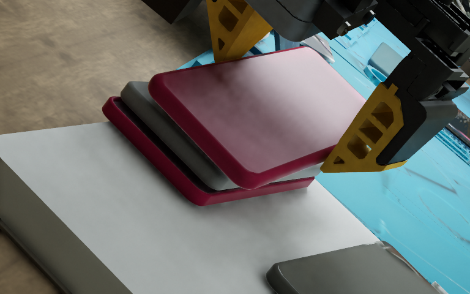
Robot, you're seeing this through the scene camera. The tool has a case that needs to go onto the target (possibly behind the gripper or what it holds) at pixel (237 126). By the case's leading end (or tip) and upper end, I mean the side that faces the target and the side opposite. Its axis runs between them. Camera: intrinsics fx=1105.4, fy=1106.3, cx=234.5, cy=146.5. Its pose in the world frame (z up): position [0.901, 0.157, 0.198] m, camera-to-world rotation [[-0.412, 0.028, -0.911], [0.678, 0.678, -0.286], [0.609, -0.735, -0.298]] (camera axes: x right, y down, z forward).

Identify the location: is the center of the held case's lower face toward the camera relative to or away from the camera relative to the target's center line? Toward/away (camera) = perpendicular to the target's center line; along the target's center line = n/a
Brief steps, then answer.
Leading end at (275,115), target at (237,126)
Gap along the axis ≈ 19.2 mm
Pushed straight on, it lands at (251,144)
Its miss has a component of 4.9 px toward the camera
Scale that way ≈ 0.56 px/mm
Offset = 4.9 / 0.56 = 8.8 mm
Answer: toward
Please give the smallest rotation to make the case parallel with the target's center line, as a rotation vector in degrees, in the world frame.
[1, -11, 0]
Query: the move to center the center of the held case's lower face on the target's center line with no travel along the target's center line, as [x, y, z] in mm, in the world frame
[-5.0, -13.4, 0.0]
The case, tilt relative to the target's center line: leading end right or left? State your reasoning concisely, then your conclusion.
Leading end at (275,115)
10 mm back along its center line: (286,101)
If it were straight, that would be at (287,100)
The difference has a component of 0.8 px left
At about 2.02 px/mm, that's 0.8 / 2.02 = 0.4 mm
Its upper end leans asin(0.4 / 10) = 2° that way, so its leading end points right
Answer: right
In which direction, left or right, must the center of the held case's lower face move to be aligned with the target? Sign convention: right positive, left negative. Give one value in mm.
-11.3
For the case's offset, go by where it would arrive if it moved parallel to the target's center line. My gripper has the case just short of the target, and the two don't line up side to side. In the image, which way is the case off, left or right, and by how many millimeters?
Right, 11.3 mm
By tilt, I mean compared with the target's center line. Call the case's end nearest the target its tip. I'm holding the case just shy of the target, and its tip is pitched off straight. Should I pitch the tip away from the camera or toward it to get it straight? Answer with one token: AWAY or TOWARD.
TOWARD
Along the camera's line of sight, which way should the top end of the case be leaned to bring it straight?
Away from the camera
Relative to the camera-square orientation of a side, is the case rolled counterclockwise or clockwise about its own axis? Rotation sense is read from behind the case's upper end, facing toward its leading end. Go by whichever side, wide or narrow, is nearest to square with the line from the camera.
clockwise
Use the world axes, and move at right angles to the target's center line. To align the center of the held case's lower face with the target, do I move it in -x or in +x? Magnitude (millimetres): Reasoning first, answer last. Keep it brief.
Move right ≈ -11.3 mm, along [-0.30, 0.95, 0.00]
Move away from the camera ≈ 8.8 mm, along [-0.95, -0.30, 0.00]
x: -11.3 × -0.3 + 8.8 × -0.95 = -5.0 mm
Answer: -x, 5.0 mm
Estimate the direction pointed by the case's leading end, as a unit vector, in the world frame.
[-0.19, -0.02, -0.98]
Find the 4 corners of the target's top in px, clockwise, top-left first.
(126,78), (247,85), (329,165), (224,178)
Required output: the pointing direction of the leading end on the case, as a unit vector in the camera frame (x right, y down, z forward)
[-0.53, 0.70, 0.47]
